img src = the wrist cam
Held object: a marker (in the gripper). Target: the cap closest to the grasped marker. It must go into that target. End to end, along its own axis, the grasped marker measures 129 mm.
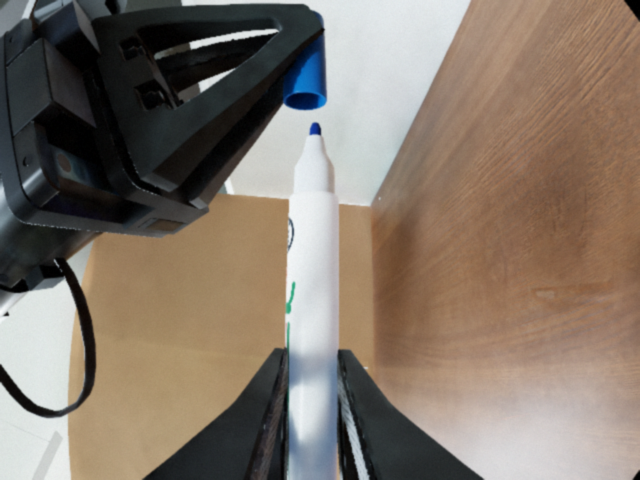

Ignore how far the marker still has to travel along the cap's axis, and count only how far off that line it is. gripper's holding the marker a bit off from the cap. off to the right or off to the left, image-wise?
to the right

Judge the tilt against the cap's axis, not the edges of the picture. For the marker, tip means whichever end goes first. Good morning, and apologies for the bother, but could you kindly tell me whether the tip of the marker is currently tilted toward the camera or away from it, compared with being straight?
Away

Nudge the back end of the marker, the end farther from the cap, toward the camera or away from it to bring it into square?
Away from it

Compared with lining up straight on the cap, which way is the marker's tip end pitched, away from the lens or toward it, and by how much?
Away from the lens, 8°
